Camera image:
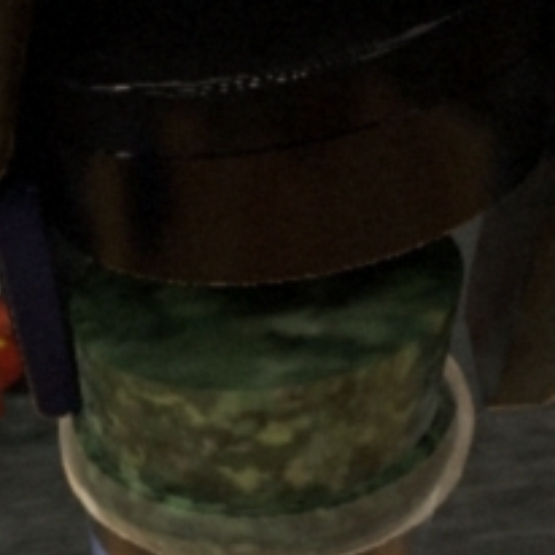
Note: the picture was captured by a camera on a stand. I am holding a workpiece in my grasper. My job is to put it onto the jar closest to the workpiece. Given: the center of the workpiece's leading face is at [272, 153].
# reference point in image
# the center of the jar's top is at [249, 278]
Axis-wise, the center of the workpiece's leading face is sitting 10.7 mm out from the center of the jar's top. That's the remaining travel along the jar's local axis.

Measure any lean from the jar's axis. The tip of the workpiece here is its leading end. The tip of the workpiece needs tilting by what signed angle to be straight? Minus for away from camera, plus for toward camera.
+2°
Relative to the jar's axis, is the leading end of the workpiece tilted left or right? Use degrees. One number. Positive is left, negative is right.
-1
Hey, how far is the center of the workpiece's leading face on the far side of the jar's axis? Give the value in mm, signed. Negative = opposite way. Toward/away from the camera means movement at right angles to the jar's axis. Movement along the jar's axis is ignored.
8
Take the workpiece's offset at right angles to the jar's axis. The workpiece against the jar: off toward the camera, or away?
away
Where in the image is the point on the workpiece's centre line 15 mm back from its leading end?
[274, 12]
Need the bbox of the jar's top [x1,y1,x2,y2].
[68, 189, 465, 391]
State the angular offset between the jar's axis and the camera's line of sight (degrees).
57 degrees
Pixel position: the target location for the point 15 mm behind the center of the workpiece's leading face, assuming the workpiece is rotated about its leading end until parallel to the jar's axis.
[277, 9]
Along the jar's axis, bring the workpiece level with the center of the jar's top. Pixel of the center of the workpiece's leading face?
[269, 238]
